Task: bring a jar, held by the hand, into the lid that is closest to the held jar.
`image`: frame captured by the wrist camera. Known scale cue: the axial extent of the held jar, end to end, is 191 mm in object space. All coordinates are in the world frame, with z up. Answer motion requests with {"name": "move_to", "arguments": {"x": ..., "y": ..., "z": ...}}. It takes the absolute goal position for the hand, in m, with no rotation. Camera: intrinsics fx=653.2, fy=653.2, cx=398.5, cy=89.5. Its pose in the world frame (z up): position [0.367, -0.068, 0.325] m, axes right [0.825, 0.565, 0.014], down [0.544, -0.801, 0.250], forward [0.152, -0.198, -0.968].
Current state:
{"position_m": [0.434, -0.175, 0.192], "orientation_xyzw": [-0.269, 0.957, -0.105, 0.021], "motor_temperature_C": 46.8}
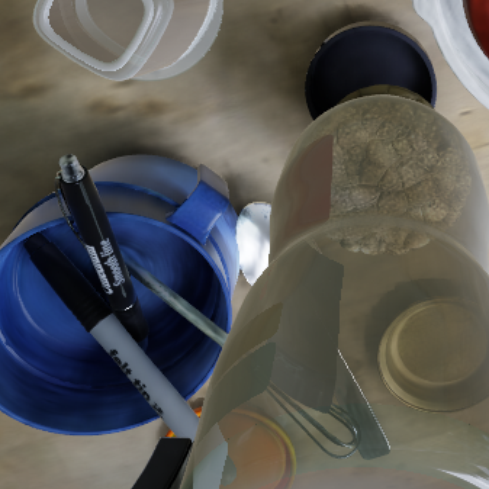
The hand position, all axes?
[0.434, -0.175, 0.192]

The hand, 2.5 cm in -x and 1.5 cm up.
{"name": "move_to", "arguments": {"x": 0.409, "y": -0.175, "z": 0.207}}

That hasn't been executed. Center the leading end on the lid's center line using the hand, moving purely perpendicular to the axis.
{"name": "move_to", "arguments": {"x": 0.418, "y": -0.163, "z": 0.192}}
